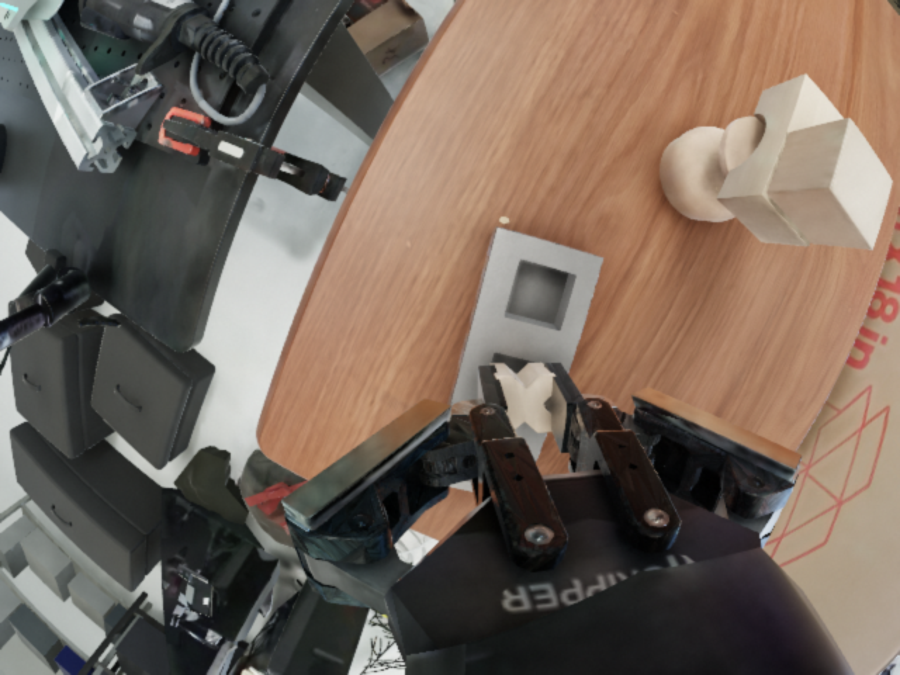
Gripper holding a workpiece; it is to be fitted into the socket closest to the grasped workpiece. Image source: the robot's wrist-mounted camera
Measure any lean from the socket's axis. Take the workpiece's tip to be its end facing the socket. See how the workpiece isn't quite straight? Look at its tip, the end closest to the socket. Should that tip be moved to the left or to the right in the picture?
Right
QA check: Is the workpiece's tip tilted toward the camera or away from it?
The tip is tilted 5° away from the camera.
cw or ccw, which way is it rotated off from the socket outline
ccw
